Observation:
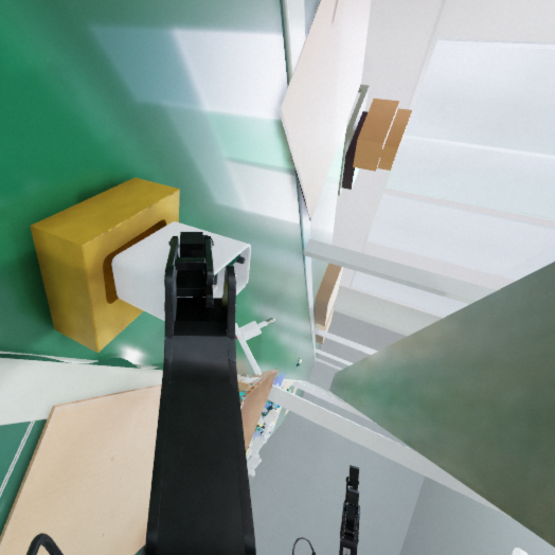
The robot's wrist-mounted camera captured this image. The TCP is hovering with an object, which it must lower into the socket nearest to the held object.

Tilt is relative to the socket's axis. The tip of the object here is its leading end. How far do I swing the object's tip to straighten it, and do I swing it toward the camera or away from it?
7°, toward the camera

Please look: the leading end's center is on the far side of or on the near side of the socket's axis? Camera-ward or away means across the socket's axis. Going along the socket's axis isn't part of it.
far side

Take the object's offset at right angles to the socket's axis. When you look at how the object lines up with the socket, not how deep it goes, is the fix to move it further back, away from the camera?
No

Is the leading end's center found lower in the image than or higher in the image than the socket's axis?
higher

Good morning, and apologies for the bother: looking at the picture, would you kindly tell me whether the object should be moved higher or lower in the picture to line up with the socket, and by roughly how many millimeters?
Lower, by 3.0 mm
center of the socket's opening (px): (138, 259)
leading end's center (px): (147, 257)
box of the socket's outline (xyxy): [101, 216, 166, 307]
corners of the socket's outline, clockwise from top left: (101, 259), (166, 216), (166, 259), (107, 307)
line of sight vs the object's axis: 53°
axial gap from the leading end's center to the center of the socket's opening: 4.6 mm
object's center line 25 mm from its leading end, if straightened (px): (181, 270)
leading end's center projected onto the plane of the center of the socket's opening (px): (141, 255)
